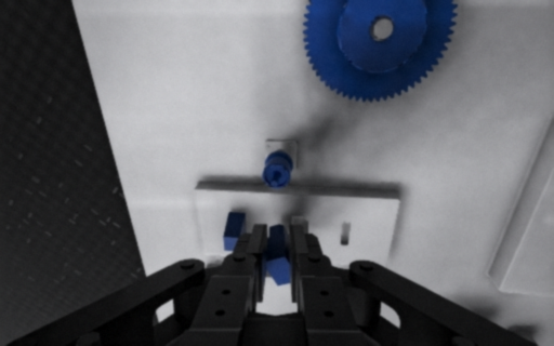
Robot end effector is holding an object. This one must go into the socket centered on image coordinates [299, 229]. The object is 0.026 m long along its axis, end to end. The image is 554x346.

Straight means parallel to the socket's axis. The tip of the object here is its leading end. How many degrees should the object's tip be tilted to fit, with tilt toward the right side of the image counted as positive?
6°
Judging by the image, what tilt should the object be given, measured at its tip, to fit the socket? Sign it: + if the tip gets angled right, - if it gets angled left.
6°
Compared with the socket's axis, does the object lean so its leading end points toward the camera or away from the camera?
Toward
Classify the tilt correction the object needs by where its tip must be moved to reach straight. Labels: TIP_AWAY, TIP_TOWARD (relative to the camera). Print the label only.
TIP_AWAY
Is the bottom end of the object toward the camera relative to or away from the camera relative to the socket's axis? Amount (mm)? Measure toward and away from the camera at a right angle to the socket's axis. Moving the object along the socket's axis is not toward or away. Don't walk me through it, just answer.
0.2 mm toward
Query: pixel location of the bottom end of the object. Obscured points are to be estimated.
(281, 234)
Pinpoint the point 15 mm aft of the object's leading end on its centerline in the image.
(281, 255)
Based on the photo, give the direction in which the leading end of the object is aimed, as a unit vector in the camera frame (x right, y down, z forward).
[0.01, -0.58, 0.81]
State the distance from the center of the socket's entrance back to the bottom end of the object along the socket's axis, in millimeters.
6.4
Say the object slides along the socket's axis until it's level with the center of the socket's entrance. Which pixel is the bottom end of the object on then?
(282, 227)
